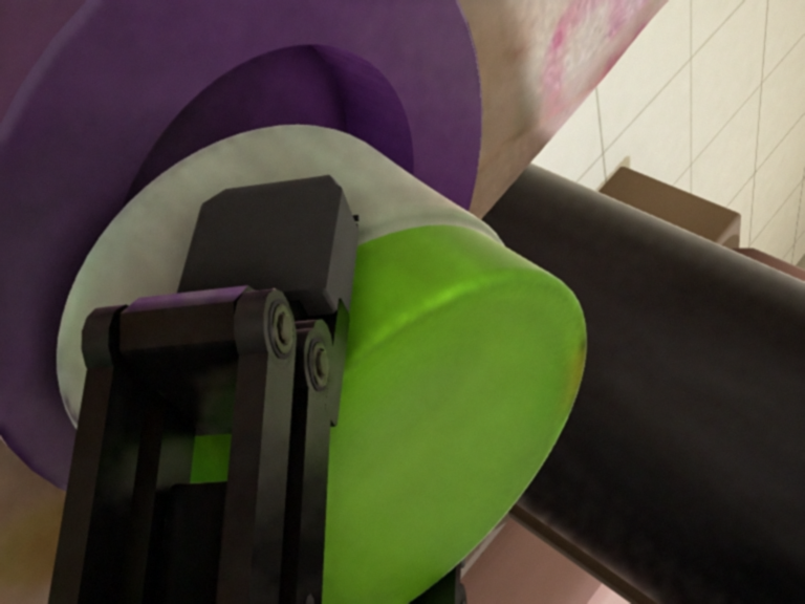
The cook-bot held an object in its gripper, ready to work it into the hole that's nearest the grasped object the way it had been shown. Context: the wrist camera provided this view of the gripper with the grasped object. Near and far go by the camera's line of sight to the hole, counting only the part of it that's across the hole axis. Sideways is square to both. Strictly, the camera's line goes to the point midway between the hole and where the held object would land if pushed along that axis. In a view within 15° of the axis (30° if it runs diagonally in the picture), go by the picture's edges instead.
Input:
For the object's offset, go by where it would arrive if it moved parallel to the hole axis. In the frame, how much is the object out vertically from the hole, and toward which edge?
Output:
13 mm, toward the bottom edge
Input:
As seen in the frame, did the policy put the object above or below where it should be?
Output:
Below
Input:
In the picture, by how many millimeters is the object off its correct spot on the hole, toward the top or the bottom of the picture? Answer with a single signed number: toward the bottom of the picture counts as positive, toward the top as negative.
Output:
+13 mm
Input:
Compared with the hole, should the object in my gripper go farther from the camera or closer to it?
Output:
It should go farther from the camera.
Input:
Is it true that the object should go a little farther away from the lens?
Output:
Yes
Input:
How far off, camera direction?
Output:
5 mm too close to the camera.
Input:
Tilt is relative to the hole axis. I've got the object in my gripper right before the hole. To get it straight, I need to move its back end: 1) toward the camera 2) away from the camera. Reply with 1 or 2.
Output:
2
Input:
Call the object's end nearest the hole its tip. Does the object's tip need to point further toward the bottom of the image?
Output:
Yes
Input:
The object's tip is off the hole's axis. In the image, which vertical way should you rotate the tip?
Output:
Down
